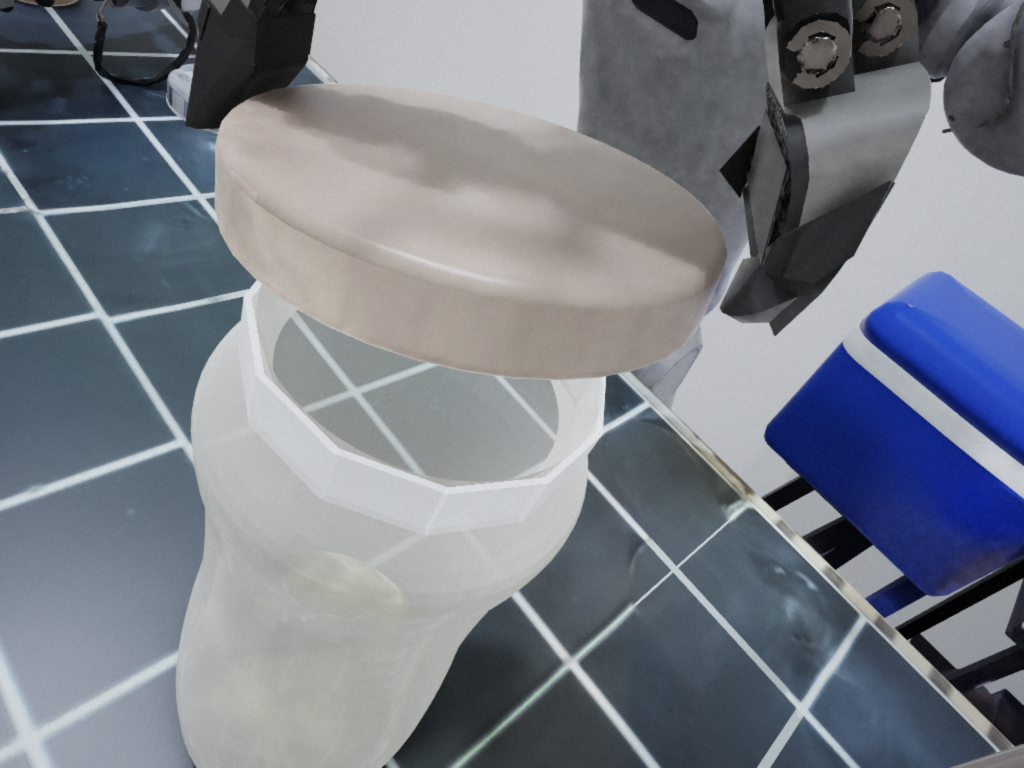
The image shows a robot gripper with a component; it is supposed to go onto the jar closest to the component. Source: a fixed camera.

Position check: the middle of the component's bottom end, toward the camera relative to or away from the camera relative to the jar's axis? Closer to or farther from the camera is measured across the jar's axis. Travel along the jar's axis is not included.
away

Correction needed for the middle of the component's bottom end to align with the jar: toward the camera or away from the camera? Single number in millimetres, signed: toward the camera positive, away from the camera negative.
23

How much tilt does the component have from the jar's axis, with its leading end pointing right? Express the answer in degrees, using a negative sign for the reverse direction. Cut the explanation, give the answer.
8

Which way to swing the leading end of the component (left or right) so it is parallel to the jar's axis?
left

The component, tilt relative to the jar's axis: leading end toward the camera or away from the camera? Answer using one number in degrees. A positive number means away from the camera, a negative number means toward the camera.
-8

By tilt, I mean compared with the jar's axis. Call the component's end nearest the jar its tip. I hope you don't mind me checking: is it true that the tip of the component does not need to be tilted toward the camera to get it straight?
Yes
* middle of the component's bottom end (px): (473, 241)
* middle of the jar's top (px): (441, 336)
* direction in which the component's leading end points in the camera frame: [-0.24, 0.79, 0.57]
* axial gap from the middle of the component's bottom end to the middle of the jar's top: 10 mm
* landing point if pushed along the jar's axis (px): (459, 275)
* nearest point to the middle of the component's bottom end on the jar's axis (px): (456, 301)
